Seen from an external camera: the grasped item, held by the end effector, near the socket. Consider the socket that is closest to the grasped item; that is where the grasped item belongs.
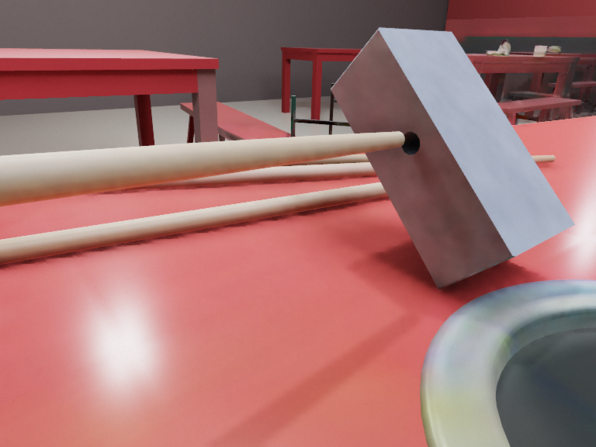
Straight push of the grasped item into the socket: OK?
Not yet. Tilt the grasped item's rear end 5 deg further from the camera, pivoting on its leading end. Shift the grasped item 1.6 mm toward the bottom of the picture and 1.1 mm further from the camera. Then push it straight in.

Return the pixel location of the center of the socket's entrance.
(410, 143)

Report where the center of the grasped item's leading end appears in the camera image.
(399, 139)

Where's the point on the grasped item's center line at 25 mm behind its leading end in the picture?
(337, 145)

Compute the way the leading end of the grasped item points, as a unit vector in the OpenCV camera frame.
[0.73, -0.19, 0.66]

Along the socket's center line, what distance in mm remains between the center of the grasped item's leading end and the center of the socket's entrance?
5.8 mm

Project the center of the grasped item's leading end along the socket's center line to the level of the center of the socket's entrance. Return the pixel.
(412, 137)

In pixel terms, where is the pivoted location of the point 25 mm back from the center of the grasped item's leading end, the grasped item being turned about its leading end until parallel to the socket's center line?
(331, 150)

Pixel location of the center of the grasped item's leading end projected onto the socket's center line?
(396, 145)
